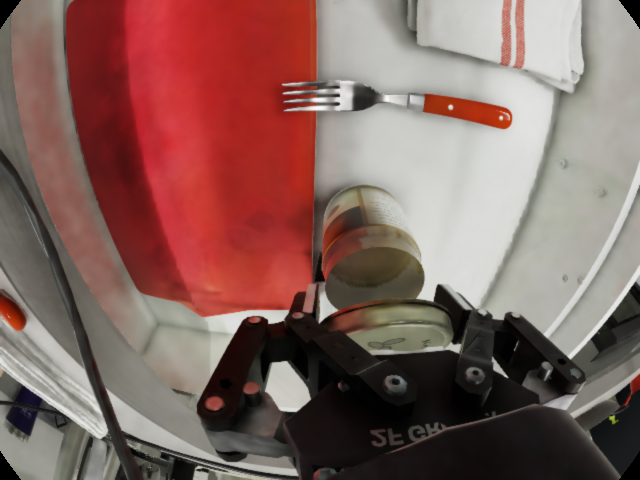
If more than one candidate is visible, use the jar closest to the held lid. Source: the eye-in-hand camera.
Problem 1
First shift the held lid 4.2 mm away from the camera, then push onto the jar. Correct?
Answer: No. Tilt the held lid's tail end 3.1° right and 10.9° toward the camera, pivoting on its leading end. Then make that move, and push it straight on.
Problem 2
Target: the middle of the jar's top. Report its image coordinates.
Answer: [375, 287]
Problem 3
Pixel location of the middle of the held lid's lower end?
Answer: [384, 332]
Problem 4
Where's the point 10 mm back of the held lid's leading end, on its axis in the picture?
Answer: [385, 349]
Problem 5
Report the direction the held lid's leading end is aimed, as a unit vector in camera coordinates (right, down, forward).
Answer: [0.03, -0.73, 0.68]
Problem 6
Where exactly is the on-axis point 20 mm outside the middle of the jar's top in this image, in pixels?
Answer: [379, 310]
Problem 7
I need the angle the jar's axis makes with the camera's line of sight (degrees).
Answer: 46.6
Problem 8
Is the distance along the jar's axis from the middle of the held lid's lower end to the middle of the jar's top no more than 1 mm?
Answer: No
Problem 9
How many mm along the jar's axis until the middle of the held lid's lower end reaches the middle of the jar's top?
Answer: 39.0 mm
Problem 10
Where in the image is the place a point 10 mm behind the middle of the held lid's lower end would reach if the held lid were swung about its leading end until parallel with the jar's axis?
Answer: [386, 347]
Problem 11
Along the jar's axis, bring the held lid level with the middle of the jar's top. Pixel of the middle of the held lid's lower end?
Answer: [376, 282]
